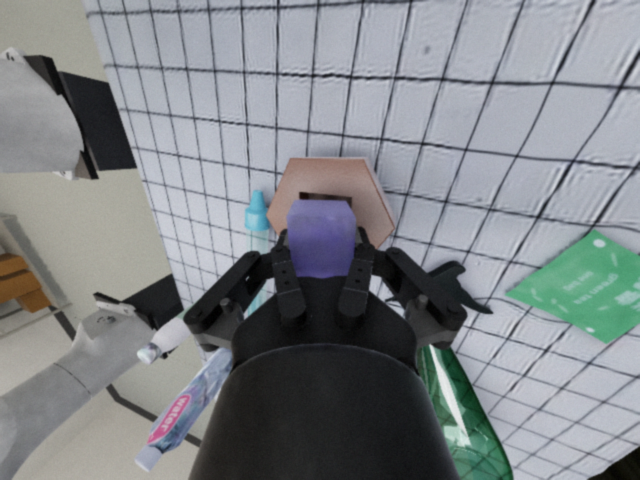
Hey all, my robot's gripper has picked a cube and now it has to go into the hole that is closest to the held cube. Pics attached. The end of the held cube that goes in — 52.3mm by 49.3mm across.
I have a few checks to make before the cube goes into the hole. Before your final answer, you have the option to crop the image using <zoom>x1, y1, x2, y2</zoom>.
<zoom>250, 160, 380, 290</zoom>
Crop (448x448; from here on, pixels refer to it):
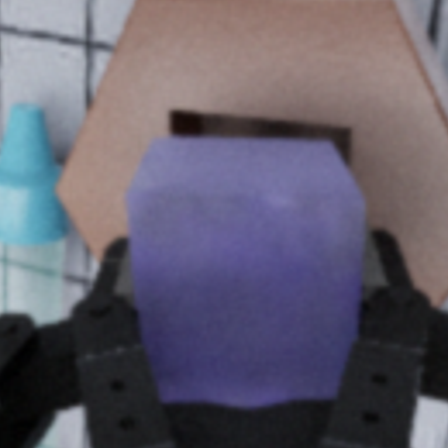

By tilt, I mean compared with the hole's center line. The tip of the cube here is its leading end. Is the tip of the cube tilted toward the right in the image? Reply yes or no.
no

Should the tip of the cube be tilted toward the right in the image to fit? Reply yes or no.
yes
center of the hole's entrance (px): [255, 211]
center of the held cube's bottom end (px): [243, 225]
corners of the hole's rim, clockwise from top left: [167, 110], [352, 121], [340, 310], [175, 287]
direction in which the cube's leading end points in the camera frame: [0.02, -0.41, 0.91]
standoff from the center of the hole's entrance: 12.7 mm
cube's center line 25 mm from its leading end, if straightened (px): [213, 257]
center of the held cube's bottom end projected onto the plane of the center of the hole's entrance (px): [256, 211]
